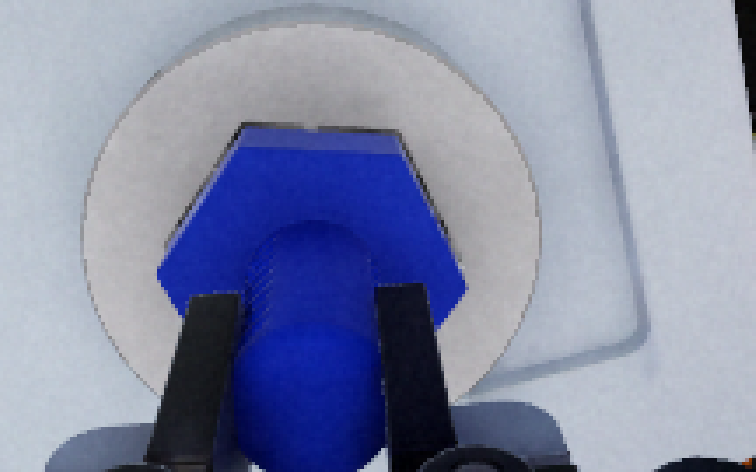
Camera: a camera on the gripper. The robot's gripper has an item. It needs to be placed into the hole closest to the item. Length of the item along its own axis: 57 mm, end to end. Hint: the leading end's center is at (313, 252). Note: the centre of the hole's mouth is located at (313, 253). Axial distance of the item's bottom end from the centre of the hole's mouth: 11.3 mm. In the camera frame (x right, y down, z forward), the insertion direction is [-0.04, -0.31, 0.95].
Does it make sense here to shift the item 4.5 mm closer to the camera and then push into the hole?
No. That move goes the wrong way. Shift the item 4.5 mm farther from the camera. Then push it straight in.
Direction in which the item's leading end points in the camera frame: [-0.04, -0.30, 0.95]
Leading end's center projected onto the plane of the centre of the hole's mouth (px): (313, 231)
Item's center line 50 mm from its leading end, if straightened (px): (313, 396)
